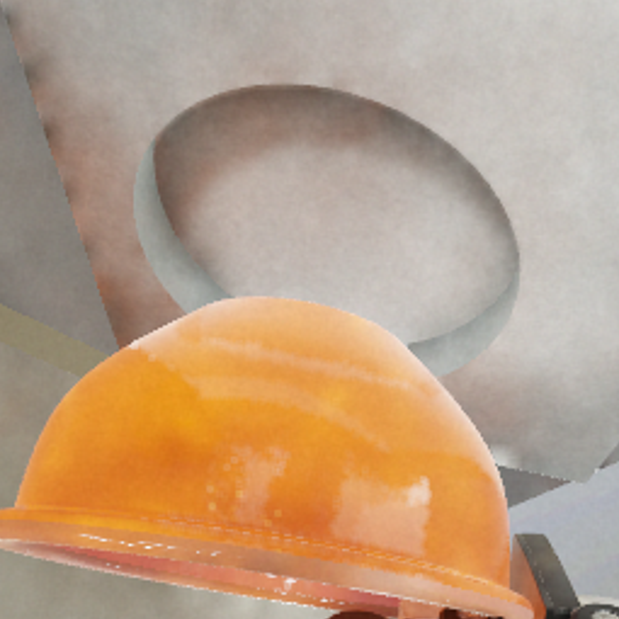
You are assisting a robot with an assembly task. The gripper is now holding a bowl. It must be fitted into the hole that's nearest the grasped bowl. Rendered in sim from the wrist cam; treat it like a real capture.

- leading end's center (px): (301, 347)
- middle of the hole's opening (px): (322, 270)
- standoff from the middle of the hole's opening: 1.2 cm
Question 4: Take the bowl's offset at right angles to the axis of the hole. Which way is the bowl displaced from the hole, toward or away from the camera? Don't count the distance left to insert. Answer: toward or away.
away
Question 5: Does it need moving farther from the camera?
No.
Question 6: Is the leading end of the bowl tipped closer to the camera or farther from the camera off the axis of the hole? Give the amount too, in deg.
closer, 15 deg
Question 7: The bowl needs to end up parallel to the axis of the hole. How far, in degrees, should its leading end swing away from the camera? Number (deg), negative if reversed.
15
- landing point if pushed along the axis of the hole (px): (314, 304)
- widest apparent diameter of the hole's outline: 400 px
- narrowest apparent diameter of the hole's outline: 285 px
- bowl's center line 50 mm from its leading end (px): (263, 575)
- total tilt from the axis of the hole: 16 deg
